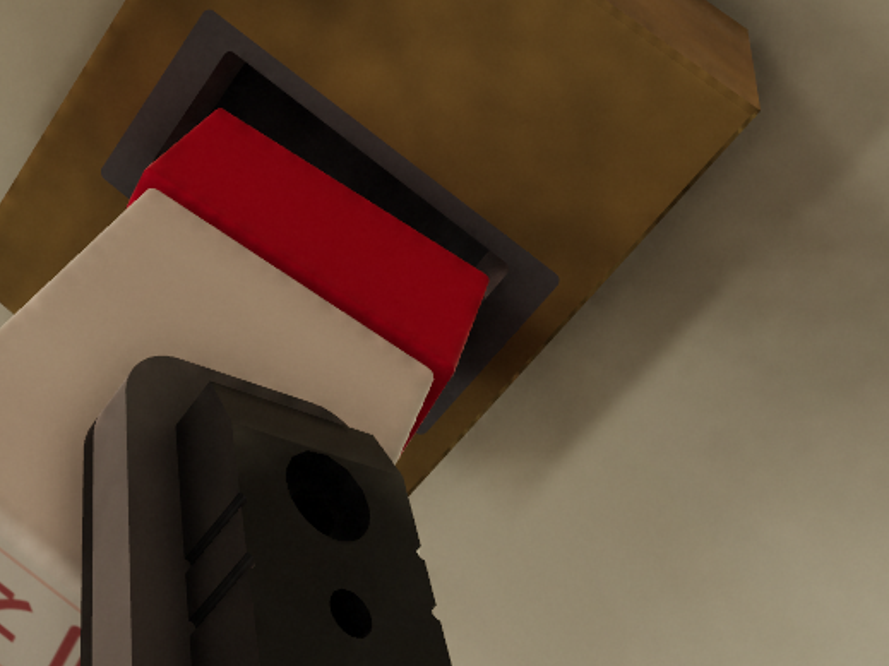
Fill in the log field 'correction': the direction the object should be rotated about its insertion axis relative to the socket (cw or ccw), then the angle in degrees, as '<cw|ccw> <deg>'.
cw 7
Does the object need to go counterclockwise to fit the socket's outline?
No
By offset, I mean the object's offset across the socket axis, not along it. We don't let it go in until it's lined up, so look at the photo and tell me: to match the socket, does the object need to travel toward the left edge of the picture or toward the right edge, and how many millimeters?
Toward the left edge, 2.0 mm
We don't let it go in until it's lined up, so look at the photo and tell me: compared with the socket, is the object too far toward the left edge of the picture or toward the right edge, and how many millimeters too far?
Toward the right edge, 2.0 mm
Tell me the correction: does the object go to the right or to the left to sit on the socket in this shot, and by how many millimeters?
To the left, 2.0 millimeters
